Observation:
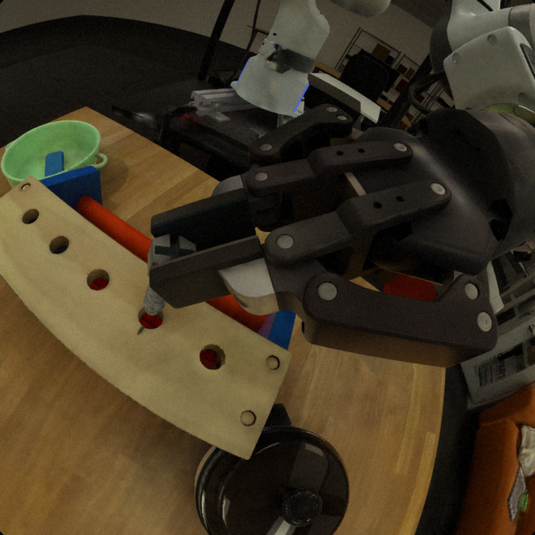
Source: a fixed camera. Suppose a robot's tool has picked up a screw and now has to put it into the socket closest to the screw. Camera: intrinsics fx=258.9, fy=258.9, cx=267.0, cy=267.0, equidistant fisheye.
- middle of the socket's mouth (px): [150, 316]
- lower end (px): [151, 309]
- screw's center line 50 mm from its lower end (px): [174, 254]
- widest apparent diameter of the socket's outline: 25 px
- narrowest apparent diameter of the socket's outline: 24 px
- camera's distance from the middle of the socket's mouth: 14.9 cm
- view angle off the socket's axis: 21.8°
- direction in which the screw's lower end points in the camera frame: [-0.52, 0.53, 0.67]
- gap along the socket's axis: 10.3 mm
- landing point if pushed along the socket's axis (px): [151, 316]
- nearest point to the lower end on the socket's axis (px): [150, 309]
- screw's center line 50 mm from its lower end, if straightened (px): [152, 253]
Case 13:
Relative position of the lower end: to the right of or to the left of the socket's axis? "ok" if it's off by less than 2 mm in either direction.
ok
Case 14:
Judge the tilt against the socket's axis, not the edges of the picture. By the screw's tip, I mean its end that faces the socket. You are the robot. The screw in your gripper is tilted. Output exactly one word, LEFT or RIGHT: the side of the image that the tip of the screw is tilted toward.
LEFT
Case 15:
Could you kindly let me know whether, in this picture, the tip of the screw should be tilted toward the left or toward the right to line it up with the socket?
The tip should be tilted toward the right.
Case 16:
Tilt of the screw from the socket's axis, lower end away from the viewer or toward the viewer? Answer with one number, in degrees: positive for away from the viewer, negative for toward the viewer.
-0.7
